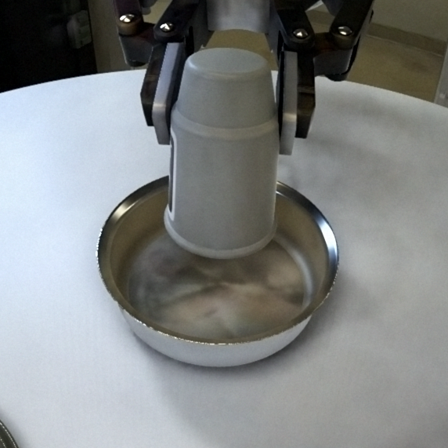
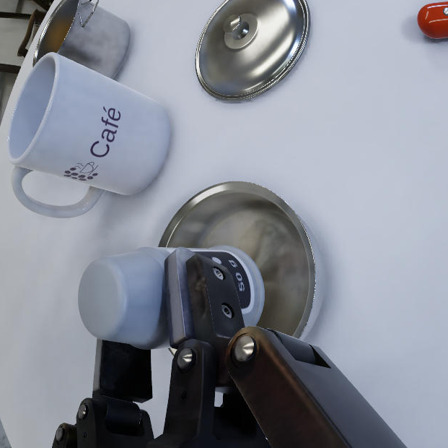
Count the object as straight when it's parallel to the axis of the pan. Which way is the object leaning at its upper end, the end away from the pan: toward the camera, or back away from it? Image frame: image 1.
Back away from it
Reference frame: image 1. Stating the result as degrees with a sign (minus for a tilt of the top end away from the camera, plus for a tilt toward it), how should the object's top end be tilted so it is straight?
+2°
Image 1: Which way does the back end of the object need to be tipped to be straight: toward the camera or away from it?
The back end needs to be tipped toward the camera.
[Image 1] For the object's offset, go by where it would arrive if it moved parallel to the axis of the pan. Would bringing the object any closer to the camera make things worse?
No
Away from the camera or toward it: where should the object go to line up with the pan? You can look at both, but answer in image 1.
Toward it
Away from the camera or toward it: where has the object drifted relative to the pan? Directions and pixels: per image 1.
Away from it
